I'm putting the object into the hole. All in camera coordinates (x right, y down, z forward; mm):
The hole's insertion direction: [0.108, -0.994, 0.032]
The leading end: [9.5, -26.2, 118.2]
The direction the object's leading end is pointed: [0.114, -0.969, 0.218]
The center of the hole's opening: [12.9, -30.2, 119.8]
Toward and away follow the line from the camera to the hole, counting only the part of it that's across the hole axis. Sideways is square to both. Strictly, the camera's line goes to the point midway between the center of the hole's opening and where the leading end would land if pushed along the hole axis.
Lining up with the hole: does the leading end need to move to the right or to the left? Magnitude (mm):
right, 2.9 mm
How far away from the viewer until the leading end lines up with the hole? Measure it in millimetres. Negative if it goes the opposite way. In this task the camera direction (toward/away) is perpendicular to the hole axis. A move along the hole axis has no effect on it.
1.7
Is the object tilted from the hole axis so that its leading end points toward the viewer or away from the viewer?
away
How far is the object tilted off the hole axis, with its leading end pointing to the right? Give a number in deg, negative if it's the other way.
-0.3
